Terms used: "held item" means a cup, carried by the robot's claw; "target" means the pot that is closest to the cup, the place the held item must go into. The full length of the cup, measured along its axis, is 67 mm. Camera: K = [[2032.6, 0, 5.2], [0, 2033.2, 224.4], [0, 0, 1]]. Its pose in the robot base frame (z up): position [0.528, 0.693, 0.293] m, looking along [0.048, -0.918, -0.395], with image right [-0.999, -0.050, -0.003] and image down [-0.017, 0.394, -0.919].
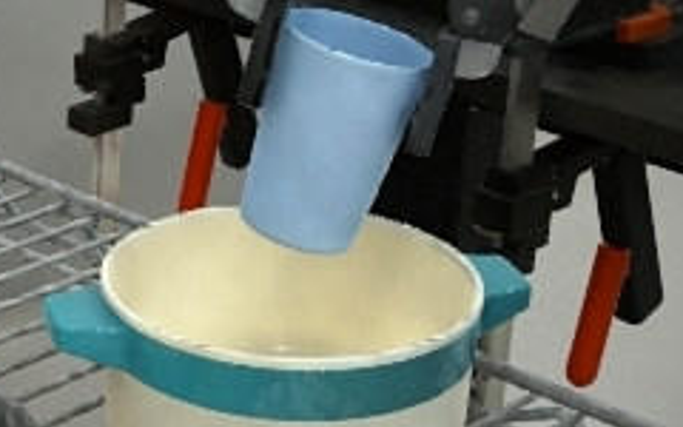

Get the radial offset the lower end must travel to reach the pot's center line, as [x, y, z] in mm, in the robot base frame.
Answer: [0.2, -5.1, 0.0]
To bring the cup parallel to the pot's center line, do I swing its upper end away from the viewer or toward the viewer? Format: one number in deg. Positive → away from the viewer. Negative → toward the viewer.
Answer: -2
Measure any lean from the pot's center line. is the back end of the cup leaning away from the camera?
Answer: yes
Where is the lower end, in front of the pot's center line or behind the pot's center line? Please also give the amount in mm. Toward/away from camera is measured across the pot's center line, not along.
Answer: Can't tell exactly from this view: probably between 9.0 mm in front and 1.0 mm behind. I'd look again from closer, or from another side.
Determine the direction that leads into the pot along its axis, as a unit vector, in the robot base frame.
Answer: [0.00, 0.00, -1.00]
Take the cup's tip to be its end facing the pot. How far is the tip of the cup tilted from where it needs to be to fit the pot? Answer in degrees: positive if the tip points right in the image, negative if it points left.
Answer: -14°
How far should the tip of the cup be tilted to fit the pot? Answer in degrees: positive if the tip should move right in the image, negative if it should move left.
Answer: +14°
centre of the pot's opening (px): x=290, y=275
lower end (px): x=295, y=230
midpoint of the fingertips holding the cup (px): x=331, y=133
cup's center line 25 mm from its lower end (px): x=318, y=159
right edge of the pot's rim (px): x=477, y=286
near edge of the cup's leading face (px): x=294, y=251
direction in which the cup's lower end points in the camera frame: [-0.24, 0.89, 0.38]
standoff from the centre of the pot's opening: 18.4 mm
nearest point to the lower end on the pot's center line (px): x=293, y=223
